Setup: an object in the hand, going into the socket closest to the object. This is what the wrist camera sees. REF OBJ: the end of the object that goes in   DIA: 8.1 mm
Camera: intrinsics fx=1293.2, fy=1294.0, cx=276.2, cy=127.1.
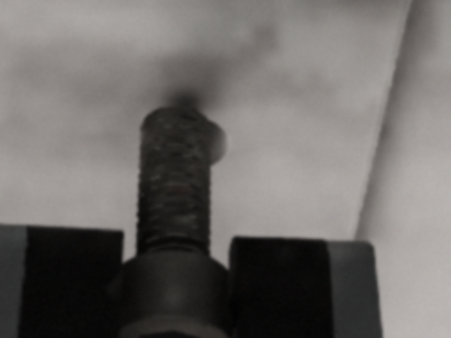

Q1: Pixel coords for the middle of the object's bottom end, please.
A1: [175, 124]
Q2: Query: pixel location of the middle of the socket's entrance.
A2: [191, 144]
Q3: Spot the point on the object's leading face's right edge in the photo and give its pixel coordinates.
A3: [211, 125]
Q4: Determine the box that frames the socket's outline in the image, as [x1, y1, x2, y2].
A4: [155, 118, 228, 169]
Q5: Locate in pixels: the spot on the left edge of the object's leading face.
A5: [140, 124]
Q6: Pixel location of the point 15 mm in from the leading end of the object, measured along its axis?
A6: [173, 235]
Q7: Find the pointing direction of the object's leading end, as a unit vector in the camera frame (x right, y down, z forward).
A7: [-0.03, -0.81, 0.58]
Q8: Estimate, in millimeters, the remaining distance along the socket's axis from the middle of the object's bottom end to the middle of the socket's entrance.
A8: 3.7 mm
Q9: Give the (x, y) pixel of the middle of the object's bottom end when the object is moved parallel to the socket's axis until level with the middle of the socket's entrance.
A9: [176, 103]
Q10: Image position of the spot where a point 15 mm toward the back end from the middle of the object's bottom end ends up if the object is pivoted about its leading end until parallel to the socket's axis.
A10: [175, 221]
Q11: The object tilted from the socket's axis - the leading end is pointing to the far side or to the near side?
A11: near side
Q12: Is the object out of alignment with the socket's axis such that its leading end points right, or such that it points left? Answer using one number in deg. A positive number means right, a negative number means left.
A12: 0.7
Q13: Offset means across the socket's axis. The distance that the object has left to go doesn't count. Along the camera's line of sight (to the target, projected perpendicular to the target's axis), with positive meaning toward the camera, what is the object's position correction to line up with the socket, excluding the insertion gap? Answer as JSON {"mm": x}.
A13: {"mm": -7.0}
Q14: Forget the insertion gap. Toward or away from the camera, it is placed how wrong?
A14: Too much toward the camera
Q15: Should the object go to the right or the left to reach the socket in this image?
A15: The right
